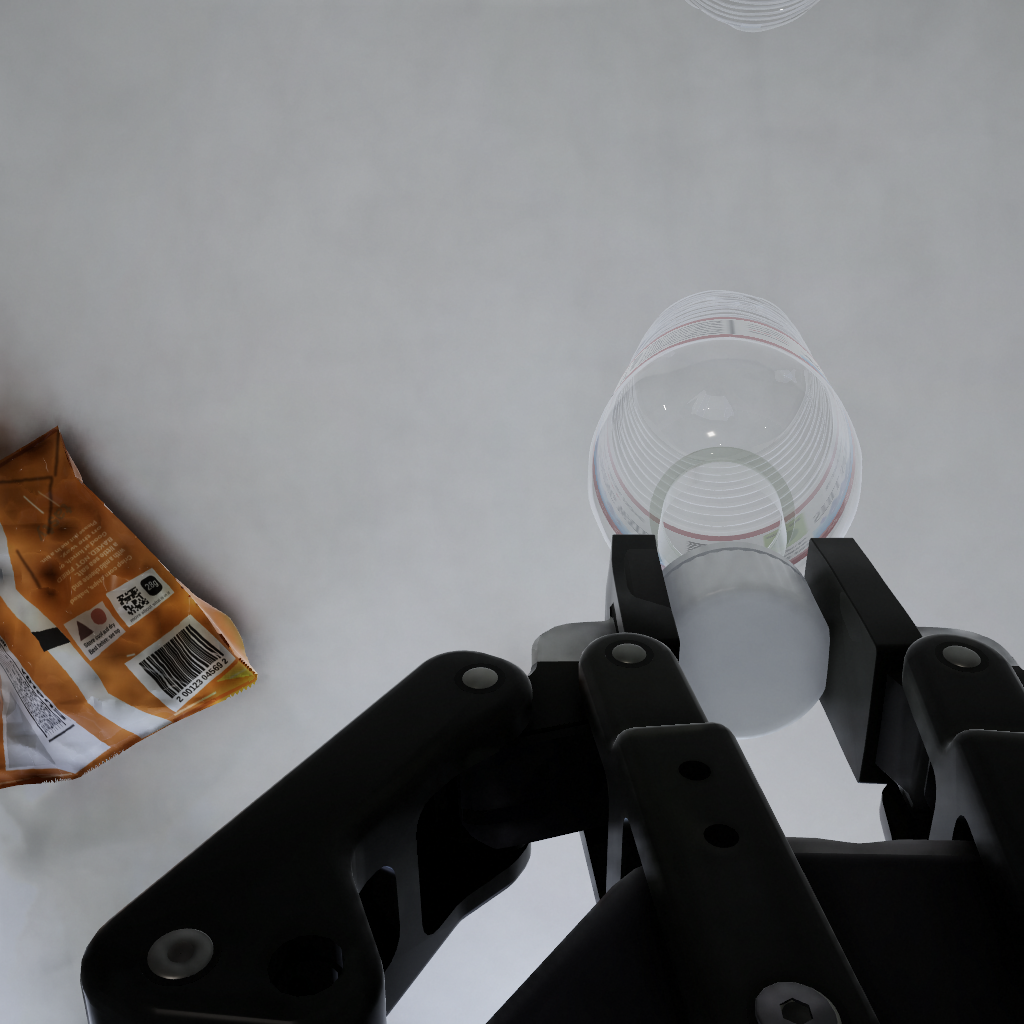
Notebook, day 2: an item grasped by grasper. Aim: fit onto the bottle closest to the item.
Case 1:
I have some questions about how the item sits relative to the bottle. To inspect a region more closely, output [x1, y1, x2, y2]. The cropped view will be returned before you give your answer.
[520, 410, 950, 840]
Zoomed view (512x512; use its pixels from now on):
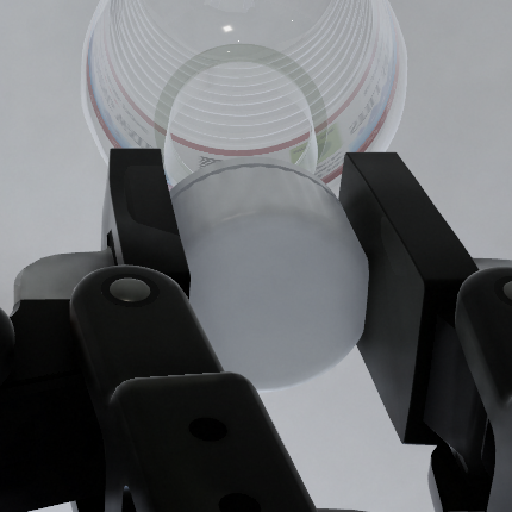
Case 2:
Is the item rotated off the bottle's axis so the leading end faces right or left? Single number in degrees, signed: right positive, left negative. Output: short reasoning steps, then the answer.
Leading end at (245, 249)
10 mm back along its center line: (258, 285)
If it were straight, that would be at (246, 279)
The difference has a component of 11.7 px right
At about 7.87 px/mm, that's 11.7 / 7.87 = 1.5 mm
Its tail end leans asin(1.5 / 10) = 9° that way, so its leading end points left
So: -9
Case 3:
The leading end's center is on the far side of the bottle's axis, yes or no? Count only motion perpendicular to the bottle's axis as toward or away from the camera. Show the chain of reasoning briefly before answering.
Leading end at (245, 249), bottle at (239, 128)
Gap along the axis ≈ 46.2 mm
Pushed straight on, it lands at (242, 145)
Its miss has a component of 17.0 px away from the camera
Scale that way ≈ 5.5 px/mm
Offset = 17.0 / 5.5 = 3.1 mm
So: yes
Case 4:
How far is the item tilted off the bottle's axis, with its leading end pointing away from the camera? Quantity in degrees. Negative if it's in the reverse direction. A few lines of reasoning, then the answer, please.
If it were straight, the item would be seen about 23° from end-on
It's seen about 29° from end-on
Its tail end leans 29 - 23 = 6° away from the camera, so its leading end points towards the camera
So: -6
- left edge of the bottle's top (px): (152, 131)
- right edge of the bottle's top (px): (328, 126)
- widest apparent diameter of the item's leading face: 208 px
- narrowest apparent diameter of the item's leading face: 178 px
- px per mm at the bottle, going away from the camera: 5.5
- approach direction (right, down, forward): [0.19, -0.29, 0.94]
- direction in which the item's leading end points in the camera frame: [0.03, -0.37, 0.93]
